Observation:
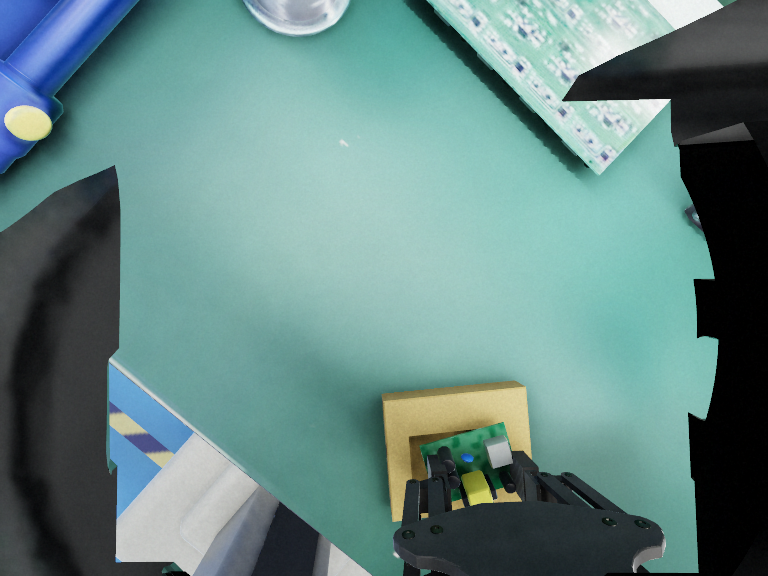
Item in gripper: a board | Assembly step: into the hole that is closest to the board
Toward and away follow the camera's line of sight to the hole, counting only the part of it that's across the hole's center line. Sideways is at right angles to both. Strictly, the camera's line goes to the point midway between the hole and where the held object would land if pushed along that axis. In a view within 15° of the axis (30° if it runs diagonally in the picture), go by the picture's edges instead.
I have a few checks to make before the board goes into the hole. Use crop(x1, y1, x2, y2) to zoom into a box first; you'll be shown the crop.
crop(380, 366, 590, 576)
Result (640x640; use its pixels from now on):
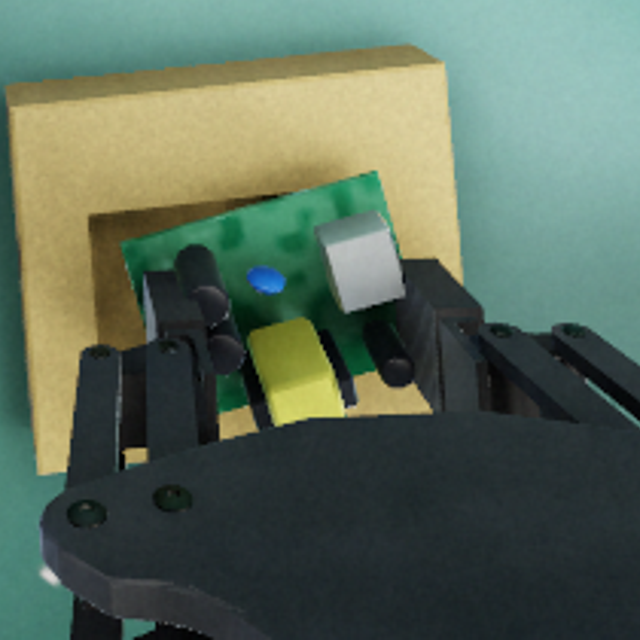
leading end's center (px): (273, 296)
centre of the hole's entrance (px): (221, 297)
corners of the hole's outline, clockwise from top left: (87, 214), (338, 187), (353, 378), (102, 409)
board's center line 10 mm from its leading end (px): (287, 331)
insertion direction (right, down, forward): [-0.07, 0.01, 1.00]
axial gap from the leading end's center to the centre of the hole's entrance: 9.4 mm
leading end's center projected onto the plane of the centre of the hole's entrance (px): (257, 272)
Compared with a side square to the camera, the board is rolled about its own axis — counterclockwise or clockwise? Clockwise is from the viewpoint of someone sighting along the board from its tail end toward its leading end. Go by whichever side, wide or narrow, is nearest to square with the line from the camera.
clockwise
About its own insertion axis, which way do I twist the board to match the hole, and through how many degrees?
Clockwise, through 12 degrees.
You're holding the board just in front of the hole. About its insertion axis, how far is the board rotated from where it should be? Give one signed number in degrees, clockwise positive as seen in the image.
-12°
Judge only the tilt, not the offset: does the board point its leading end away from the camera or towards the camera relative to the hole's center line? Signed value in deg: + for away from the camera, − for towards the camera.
-2
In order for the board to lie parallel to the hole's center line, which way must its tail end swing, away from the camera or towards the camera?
towards
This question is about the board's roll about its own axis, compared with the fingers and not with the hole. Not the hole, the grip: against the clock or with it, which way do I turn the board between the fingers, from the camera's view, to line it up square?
with
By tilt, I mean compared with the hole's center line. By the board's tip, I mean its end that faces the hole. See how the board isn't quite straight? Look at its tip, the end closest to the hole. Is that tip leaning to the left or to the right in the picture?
Right
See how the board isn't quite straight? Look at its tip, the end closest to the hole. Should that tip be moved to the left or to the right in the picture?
Left
